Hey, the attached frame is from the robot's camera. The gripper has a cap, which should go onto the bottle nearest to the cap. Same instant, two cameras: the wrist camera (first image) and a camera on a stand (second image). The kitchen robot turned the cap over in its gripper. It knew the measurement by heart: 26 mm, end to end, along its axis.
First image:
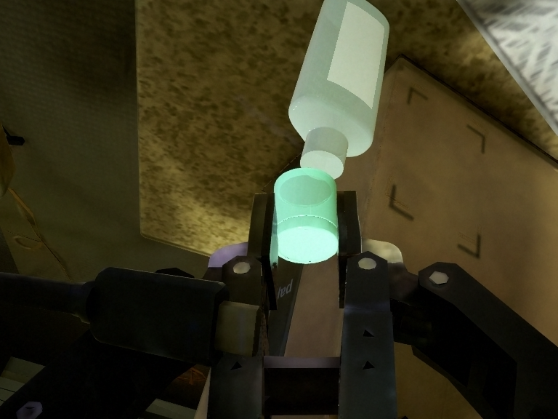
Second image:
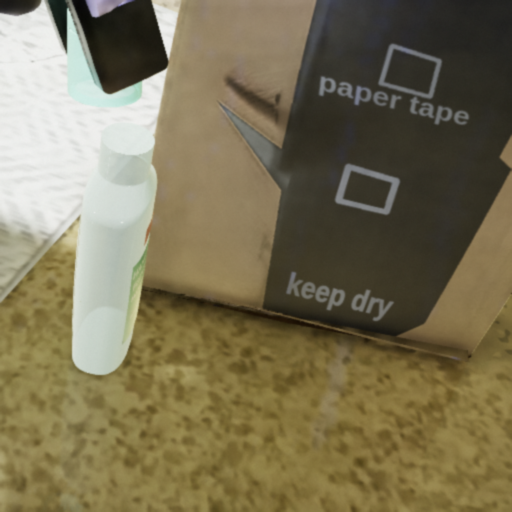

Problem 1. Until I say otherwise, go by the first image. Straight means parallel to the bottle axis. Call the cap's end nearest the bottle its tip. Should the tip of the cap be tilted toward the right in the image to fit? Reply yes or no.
yes
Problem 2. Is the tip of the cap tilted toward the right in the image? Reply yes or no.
no
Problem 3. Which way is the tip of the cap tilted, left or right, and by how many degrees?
Left, 11 degrees
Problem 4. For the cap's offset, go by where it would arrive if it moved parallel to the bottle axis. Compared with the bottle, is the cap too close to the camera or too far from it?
Too close
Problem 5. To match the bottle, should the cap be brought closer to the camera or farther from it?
Farther
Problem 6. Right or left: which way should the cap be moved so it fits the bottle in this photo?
right
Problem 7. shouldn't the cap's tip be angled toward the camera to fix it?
yes
